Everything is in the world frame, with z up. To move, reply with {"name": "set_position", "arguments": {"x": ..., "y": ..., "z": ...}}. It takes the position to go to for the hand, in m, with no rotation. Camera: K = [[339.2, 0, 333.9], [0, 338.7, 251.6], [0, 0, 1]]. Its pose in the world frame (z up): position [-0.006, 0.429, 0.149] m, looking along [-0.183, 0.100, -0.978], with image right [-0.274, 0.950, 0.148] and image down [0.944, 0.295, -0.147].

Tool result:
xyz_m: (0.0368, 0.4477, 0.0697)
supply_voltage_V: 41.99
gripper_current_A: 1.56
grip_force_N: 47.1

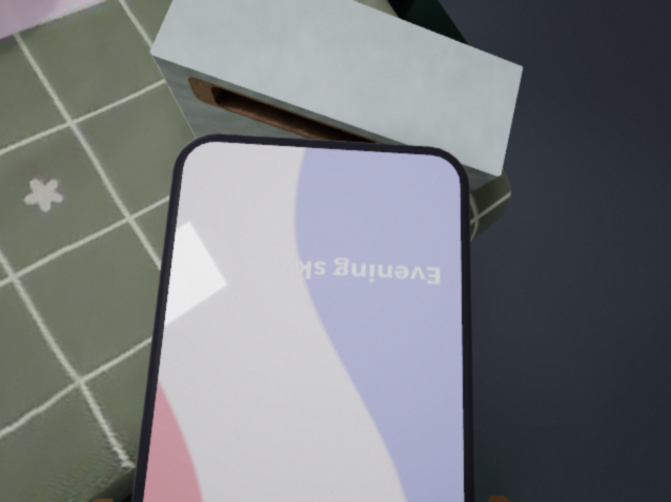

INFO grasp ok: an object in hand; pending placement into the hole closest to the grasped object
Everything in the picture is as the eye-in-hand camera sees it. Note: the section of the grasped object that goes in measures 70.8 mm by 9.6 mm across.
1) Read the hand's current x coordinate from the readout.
0.0368
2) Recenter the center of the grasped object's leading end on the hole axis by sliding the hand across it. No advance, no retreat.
{"name": "set_position", "arguments": {"x": 0.0368, "y": 0.4446, "z": 0.0454}}
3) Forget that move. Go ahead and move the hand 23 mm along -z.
{"name": "set_position", "arguments": {"x": 0.0368, "y": 0.4477, "z": 0.0467}}
